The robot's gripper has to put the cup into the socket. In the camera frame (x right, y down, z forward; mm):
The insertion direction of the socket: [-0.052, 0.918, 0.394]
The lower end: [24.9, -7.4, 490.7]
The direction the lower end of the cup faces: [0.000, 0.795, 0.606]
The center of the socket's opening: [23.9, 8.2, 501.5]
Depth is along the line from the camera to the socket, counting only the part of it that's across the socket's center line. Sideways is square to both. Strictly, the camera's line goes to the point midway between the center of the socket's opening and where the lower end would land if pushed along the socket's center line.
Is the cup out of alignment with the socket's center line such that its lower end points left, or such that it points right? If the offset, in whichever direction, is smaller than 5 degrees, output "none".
none
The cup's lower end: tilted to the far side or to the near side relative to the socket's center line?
far side
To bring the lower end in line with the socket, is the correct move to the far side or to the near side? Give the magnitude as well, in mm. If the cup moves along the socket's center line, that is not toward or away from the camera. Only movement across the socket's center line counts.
3.7 mm to the far side
